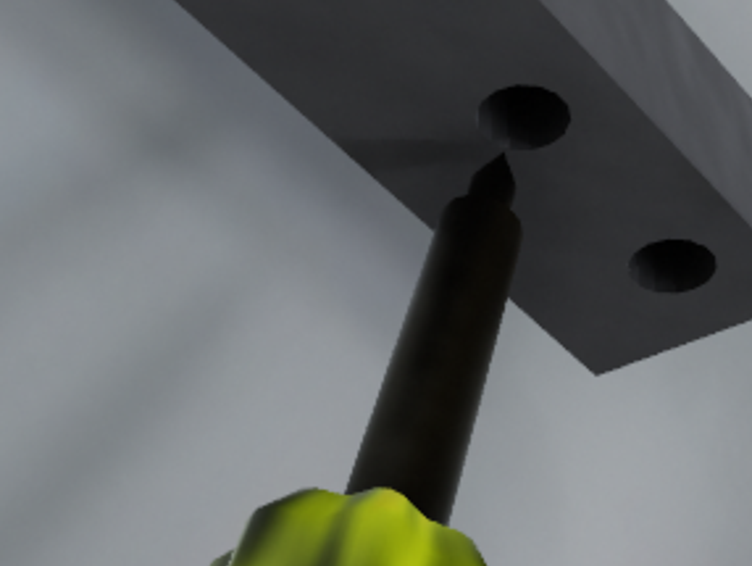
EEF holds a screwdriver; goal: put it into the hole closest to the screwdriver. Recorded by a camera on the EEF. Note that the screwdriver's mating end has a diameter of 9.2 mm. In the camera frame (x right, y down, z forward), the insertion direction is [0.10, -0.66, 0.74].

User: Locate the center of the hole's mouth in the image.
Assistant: [523, 118]

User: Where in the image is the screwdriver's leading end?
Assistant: [503, 151]

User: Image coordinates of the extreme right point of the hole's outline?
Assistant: [571, 117]

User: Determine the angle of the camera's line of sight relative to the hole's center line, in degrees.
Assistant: 46

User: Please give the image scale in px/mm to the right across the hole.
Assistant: 9.0

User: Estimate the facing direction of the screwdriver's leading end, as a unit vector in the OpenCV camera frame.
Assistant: [0.30, -0.47, 0.83]

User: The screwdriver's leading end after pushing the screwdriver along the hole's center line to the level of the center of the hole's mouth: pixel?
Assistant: [503, 148]

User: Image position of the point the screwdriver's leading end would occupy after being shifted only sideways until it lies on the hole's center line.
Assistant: [523, 121]

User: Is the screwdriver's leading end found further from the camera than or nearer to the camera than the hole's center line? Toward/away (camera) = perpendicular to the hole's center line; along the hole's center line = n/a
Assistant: further

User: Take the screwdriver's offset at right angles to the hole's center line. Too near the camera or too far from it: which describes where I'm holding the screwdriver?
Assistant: Too far from it.

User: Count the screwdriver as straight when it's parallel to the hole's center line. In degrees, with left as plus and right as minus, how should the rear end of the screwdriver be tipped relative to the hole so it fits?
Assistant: -10°

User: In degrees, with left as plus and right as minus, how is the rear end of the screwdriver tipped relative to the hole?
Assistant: +10°

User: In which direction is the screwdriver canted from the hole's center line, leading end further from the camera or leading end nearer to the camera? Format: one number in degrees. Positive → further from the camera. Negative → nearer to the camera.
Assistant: +13

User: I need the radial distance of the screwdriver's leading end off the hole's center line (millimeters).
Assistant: 5.4

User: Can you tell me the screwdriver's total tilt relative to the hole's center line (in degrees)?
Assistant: 17
